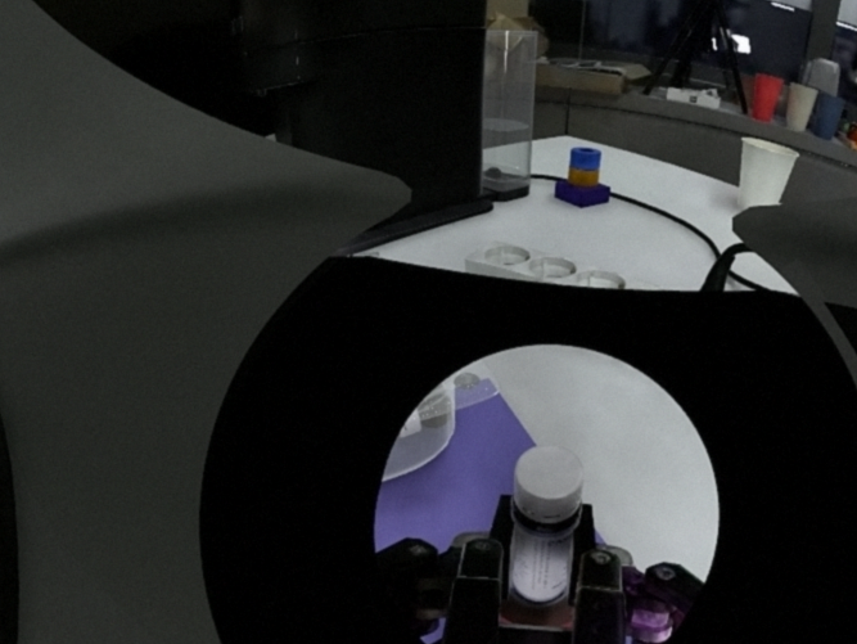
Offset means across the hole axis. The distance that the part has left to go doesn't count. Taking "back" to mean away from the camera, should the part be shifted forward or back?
back

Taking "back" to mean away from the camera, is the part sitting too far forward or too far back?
too far forward

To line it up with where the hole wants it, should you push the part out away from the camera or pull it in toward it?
Push out

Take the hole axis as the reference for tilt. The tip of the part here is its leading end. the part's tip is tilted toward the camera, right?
no

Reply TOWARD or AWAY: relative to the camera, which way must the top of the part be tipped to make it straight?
AWAY

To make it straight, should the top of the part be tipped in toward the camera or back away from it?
It should be tipped 4 degrees back away from the camera.
